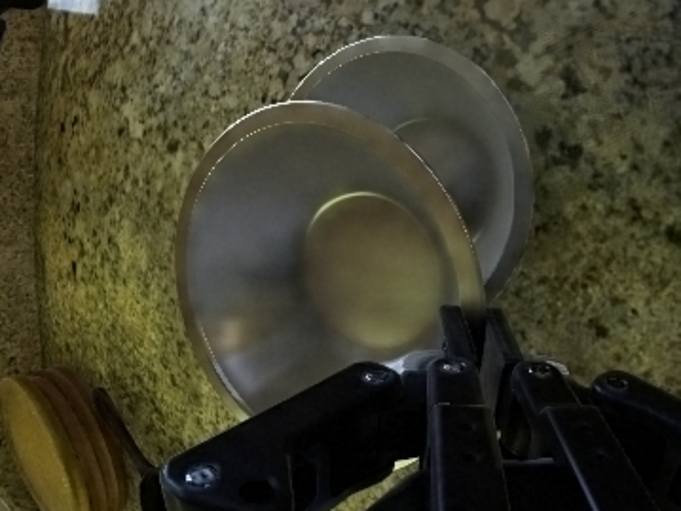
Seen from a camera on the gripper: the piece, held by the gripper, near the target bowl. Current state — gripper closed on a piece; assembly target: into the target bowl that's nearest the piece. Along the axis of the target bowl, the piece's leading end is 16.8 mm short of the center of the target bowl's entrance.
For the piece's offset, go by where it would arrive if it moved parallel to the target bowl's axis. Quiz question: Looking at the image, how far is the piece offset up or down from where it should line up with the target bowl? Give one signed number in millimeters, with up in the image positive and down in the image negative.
-35 mm

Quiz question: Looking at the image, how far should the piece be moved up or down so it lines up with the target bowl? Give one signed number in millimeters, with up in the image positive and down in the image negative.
+35 mm

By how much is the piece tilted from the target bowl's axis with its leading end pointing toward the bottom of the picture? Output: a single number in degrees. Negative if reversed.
-2

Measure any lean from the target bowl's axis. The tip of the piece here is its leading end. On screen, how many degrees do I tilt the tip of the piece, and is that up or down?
2°, down
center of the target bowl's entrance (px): (379, 190)
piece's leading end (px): (369, 274)
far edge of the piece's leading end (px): (303, 284)
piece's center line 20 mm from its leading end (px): (342, 285)
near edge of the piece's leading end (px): (447, 262)
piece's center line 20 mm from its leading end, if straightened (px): (341, 283)
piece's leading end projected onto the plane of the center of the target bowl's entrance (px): (389, 268)
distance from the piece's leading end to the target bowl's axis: 35 mm
